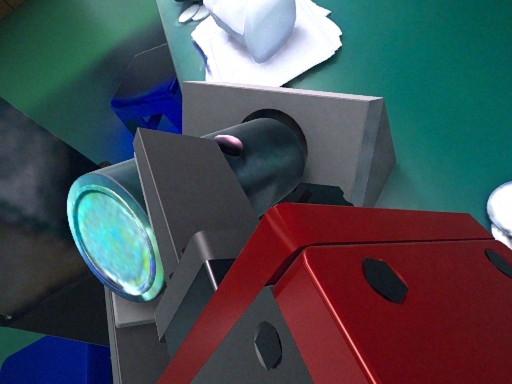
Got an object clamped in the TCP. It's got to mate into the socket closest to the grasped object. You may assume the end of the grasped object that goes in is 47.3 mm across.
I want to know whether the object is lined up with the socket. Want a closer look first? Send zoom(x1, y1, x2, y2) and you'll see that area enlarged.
zoom(110, 0, 420, 310)
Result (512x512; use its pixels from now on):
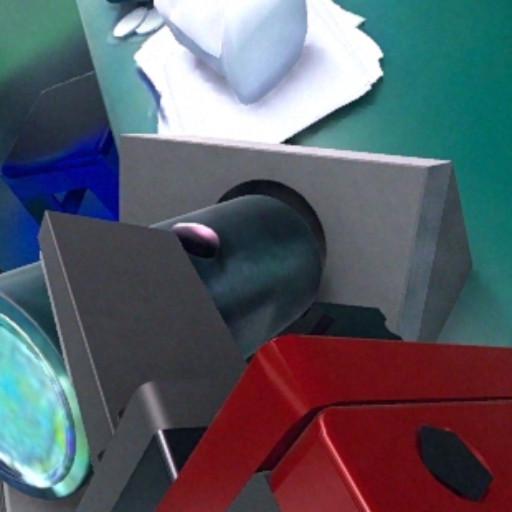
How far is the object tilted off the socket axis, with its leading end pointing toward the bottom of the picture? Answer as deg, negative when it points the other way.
-3
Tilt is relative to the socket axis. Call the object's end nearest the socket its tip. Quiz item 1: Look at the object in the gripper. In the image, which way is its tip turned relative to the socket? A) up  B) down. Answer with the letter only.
A
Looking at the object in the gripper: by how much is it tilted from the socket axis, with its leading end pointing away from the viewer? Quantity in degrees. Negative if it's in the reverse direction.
-4
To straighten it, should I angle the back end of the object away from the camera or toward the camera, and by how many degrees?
Toward the camera, 4 degrees
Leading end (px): (261, 261)
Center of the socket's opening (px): (262, 248)
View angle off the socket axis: 27°
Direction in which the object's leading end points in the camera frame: [0.50, -0.33, 0.80]
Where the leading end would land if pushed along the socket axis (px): (266, 259)
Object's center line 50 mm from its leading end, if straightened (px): (184, 293)
